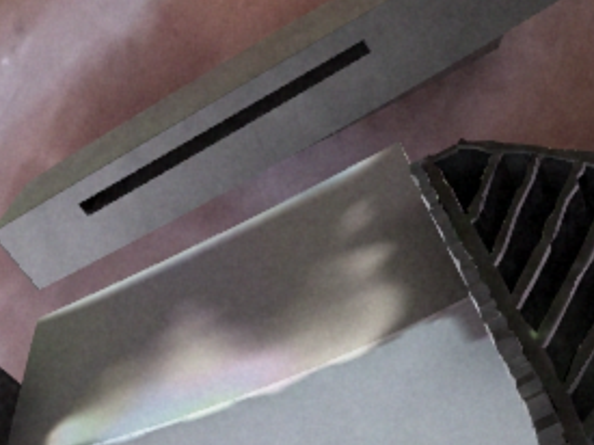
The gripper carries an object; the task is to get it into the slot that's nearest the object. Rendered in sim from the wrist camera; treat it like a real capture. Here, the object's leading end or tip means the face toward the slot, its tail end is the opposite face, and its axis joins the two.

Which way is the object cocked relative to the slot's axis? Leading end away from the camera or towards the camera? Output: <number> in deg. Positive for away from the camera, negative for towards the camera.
-8
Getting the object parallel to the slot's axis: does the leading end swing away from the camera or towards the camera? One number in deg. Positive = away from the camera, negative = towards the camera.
8
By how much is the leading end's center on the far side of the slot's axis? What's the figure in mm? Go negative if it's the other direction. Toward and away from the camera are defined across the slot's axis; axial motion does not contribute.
5.2
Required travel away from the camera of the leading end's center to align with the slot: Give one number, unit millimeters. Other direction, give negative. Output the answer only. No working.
-5.2
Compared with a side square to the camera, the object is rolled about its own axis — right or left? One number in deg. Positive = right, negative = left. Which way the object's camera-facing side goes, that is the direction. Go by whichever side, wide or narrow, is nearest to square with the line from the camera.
-36
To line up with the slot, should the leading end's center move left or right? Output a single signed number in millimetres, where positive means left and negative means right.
-0.1
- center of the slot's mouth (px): (216, 134)
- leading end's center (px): (200, 248)
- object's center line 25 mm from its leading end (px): (195, 410)
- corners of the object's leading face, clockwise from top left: (38, 317), (398, 140), (404, 152), (47, 325)
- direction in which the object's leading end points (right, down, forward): [-0.02, -0.46, 0.89]
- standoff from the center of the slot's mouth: 27.6 mm
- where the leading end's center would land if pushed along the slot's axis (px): (212, 162)
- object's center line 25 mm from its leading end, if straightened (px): (182, 385)
